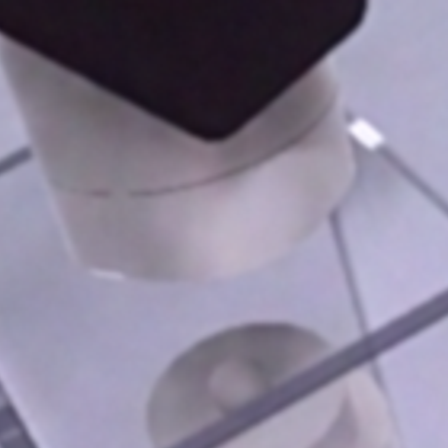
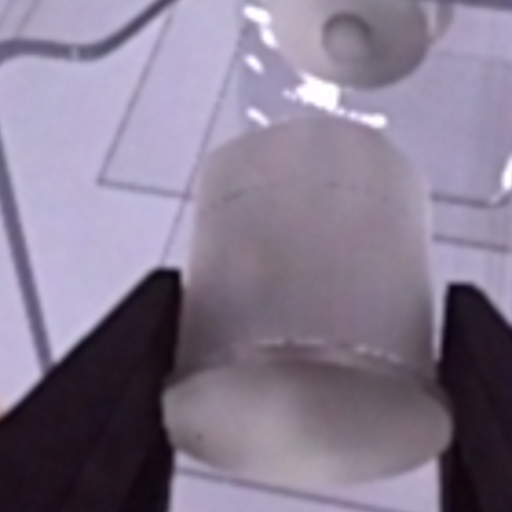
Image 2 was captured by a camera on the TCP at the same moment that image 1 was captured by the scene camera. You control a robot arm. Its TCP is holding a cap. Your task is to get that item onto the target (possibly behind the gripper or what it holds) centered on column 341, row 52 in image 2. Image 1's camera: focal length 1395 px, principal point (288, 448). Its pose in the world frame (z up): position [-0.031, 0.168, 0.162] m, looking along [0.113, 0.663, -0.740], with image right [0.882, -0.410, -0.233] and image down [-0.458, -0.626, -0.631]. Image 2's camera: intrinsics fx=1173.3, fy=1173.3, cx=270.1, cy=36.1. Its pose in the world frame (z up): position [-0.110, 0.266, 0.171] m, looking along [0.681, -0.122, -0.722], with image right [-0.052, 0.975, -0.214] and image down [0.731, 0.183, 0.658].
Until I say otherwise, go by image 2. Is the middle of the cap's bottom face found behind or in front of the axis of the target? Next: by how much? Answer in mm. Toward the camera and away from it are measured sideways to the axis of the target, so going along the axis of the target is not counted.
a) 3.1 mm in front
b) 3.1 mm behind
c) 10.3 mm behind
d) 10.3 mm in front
b

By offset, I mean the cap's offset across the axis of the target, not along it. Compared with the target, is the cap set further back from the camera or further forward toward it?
Further back

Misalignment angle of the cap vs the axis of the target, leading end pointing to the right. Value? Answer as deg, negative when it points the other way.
-10

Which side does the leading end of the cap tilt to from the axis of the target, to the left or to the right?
Left

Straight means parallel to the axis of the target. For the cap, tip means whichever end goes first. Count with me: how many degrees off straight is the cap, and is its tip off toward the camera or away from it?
4 degrees, toward the camera.

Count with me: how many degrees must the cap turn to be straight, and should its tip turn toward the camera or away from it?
4 degrees, away from the camera.
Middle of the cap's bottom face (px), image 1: (210, 202)
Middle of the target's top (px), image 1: (234, 368)
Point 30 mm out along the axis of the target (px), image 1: (128, 96)
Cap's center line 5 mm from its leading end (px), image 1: (194, 147)
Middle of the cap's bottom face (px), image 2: (312, 187)
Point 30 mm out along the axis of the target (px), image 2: (288, 263)
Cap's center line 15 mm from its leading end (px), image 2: (307, 316)
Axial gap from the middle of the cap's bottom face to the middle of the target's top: 17.6 mm
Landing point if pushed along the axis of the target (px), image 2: (341, 73)
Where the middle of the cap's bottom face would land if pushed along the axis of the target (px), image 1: (263, 351)

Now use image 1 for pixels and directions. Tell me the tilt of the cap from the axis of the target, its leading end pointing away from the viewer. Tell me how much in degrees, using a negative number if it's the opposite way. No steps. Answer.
-10

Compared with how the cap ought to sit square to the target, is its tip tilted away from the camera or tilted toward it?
Toward it

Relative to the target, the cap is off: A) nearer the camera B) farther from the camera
B

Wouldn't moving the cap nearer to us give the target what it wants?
Yes

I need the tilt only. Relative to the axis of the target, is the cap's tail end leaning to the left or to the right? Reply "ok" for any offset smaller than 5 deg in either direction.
ok
